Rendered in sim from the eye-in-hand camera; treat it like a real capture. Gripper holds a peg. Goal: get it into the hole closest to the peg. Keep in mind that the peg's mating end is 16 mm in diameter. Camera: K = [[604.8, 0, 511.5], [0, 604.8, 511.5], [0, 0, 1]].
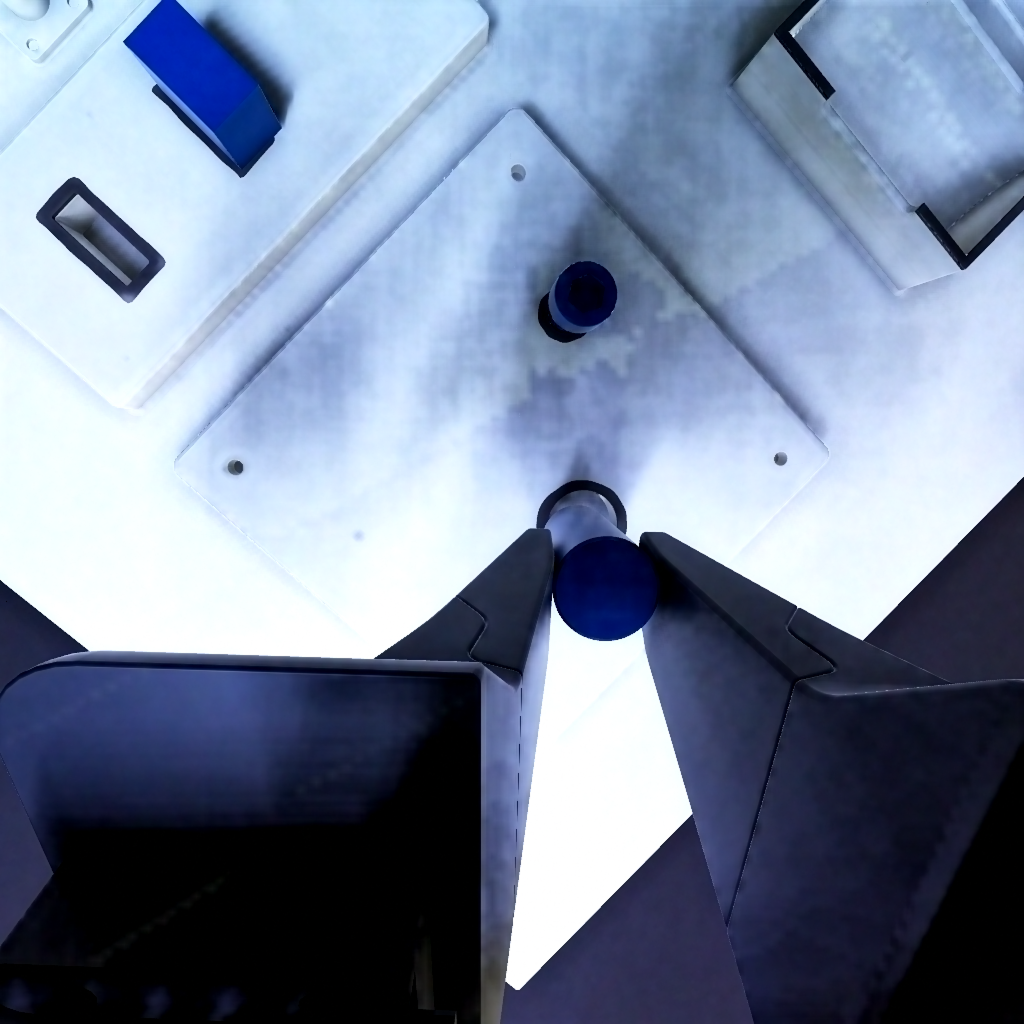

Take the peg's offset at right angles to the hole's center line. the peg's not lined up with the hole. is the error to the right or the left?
to the left
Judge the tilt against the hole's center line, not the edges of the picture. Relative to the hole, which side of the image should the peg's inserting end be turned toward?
Left
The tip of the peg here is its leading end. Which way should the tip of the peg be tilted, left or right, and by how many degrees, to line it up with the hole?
Left, 7 degrees
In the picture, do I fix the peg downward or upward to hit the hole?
Fix it upward in the picture.
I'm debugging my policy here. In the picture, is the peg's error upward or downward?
Downward
